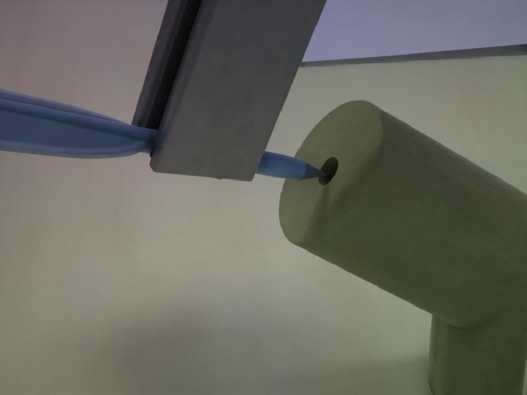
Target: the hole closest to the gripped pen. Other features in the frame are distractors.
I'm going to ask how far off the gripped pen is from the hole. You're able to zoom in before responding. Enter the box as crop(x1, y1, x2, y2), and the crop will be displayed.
crop(220, 100, 360, 240)
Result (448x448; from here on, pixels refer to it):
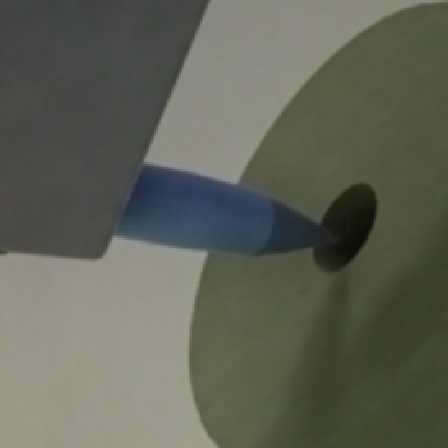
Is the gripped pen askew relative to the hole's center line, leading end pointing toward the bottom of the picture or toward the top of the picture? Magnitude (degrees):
15° up
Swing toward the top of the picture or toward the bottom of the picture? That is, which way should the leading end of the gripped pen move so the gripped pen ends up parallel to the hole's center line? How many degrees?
15° down
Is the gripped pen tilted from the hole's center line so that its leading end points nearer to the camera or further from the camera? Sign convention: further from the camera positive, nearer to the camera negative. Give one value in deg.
9
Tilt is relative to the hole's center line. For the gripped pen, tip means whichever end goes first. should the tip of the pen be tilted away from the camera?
no
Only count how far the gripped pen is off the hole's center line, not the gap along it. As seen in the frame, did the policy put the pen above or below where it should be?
Below
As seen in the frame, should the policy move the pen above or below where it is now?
Above
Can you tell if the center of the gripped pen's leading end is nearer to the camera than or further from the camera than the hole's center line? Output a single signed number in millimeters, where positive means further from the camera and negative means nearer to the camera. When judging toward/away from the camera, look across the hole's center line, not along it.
-2.3
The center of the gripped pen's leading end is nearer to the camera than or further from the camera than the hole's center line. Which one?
nearer
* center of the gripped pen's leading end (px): (337, 239)
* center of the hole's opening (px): (345, 228)
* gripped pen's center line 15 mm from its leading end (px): (201, 214)
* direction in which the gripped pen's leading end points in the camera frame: [0.82, 0.14, 0.56]
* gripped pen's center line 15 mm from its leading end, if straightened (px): (206, 167)
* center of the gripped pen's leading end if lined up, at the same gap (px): (333, 221)
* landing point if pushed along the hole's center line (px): (349, 245)
